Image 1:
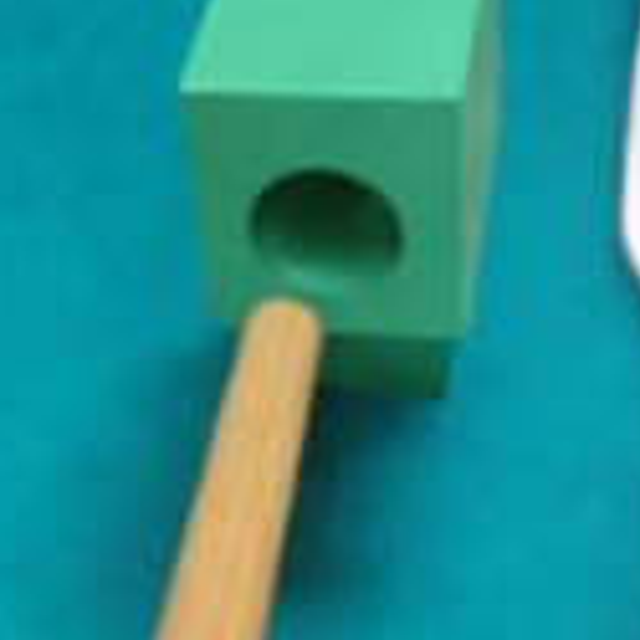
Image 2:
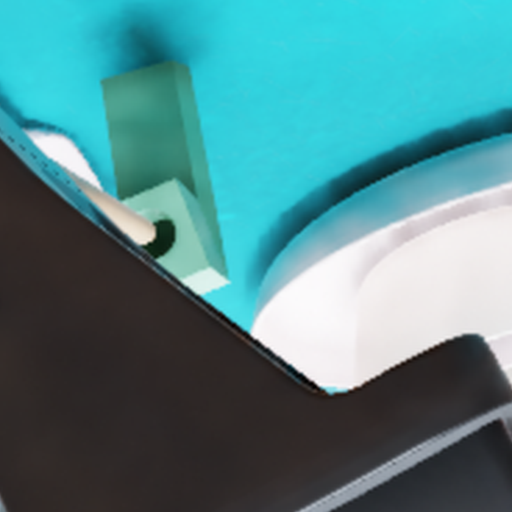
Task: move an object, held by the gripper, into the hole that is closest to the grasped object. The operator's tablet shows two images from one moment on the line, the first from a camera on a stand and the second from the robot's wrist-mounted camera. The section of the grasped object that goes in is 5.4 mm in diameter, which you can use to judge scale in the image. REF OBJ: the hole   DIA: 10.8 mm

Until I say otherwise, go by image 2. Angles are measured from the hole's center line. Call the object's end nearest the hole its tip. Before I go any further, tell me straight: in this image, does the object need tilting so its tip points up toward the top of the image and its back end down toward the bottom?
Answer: No
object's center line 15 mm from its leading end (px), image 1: (247, 481)
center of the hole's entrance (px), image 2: (150, 234)
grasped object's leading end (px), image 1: (285, 323)
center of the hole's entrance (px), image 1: (325, 232)
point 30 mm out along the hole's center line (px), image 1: (247, 546)
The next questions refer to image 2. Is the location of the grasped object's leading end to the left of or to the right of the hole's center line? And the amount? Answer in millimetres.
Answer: right, 1 mm
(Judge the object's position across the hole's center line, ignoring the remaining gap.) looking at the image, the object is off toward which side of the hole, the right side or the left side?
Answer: the right side
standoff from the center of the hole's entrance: 12 mm
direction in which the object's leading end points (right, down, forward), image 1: [0.20, -0.62, 0.76]
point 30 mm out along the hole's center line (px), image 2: (118, 210)
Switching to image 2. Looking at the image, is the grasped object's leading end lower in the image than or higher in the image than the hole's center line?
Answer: lower
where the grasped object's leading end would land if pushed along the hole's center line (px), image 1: (314, 211)
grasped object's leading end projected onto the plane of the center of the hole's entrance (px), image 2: (156, 240)
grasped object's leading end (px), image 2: (144, 232)
